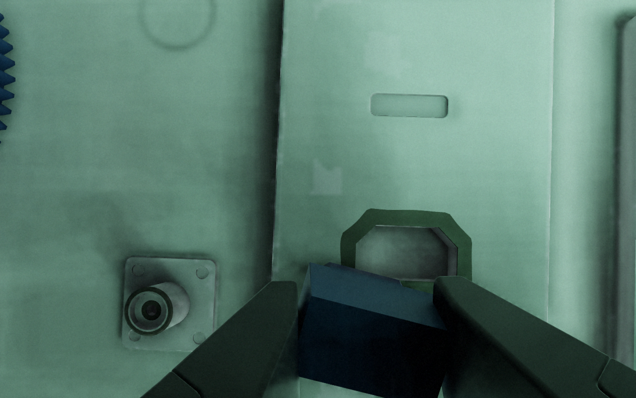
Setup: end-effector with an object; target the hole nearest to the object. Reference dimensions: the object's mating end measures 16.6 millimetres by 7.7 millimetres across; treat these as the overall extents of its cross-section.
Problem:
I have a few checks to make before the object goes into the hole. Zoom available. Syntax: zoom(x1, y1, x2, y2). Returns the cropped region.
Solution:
zoom(190, 38, 550, 398)
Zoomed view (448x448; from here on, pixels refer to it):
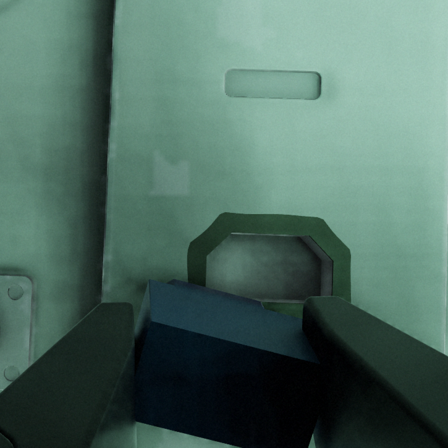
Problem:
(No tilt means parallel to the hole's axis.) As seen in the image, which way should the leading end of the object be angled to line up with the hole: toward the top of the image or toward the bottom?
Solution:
bottom
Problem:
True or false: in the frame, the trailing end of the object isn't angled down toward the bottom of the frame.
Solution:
False
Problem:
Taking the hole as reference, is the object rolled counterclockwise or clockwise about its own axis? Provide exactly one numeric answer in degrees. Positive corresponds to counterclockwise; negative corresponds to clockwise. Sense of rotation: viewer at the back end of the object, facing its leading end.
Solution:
-11
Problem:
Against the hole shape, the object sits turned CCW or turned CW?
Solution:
CW
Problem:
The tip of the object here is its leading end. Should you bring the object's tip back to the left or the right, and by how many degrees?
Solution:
The right, 3°
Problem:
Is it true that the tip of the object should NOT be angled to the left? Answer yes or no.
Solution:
yes
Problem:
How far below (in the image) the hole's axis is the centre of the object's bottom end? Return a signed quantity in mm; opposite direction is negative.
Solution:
6.6
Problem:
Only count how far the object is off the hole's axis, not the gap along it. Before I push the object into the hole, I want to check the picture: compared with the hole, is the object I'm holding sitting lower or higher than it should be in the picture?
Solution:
lower
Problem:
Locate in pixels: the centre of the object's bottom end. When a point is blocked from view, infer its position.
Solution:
(209, 315)
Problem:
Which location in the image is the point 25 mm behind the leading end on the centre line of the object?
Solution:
(226, 387)
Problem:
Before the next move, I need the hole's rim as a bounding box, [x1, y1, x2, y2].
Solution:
[207, 233, 333, 303]
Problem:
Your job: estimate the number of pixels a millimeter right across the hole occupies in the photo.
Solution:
6.9
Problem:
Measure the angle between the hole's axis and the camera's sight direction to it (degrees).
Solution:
6°
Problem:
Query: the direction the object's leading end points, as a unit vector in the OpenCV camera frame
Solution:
[-0.02, -0.20, 0.98]
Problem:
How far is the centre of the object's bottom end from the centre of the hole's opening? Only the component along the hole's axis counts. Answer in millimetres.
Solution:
Can't tell exactly from nearly end-on: probably 0 to 9 mm. A look from the side would help.
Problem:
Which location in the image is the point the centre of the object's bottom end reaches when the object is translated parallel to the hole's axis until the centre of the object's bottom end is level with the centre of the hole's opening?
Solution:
(208, 313)
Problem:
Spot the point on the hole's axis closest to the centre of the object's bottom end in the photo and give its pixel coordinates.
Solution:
(274, 268)
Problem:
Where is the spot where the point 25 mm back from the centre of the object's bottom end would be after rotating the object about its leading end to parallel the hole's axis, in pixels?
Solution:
(215, 331)
